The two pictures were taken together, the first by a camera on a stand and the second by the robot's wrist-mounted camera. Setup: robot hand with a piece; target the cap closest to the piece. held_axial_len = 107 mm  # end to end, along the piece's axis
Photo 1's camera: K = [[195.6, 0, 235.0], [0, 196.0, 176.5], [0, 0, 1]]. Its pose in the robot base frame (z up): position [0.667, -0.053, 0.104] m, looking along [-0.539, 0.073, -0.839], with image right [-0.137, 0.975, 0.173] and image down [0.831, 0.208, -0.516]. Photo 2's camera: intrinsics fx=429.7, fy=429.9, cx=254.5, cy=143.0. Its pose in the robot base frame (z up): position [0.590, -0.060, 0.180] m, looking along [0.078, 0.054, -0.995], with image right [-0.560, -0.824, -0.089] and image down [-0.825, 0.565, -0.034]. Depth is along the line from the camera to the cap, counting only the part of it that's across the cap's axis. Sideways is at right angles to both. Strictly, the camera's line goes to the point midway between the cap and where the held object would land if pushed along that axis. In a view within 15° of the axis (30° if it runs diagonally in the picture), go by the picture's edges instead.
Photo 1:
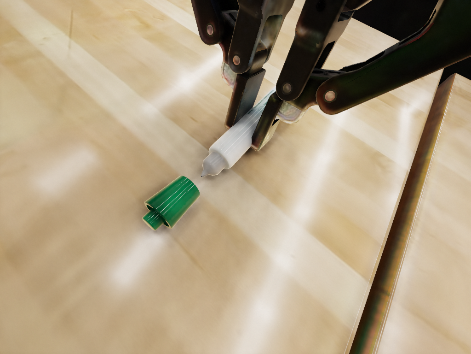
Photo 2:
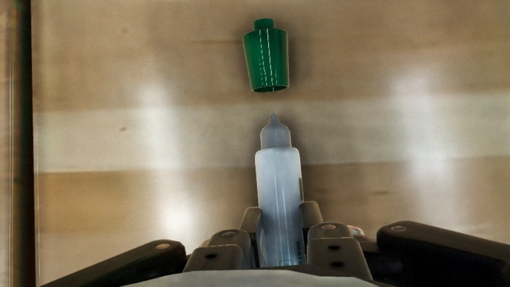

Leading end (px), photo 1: (201, 176)
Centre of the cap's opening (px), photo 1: (189, 186)
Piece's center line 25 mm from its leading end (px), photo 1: (228, 149)
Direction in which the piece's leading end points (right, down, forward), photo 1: [-0.61, 0.68, -0.41]
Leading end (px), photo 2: (273, 113)
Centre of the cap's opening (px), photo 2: (270, 88)
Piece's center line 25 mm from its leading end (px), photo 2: (278, 175)
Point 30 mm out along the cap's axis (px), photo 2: (277, 163)
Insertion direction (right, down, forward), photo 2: [-0.10, -0.99, 0.04]
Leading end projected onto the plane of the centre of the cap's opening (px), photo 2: (270, 89)
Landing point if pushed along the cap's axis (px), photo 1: (189, 187)

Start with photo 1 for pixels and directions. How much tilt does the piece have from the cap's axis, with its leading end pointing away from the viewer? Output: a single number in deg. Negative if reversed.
6.4

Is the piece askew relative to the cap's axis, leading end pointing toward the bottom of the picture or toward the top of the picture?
Down

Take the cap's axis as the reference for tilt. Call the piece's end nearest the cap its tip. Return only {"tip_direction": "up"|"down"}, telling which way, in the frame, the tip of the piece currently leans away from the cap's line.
{"tip_direction": "down"}

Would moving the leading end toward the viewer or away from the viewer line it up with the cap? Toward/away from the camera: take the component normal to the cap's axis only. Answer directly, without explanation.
Toward

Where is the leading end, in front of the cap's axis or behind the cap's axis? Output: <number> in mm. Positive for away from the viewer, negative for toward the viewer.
1.7
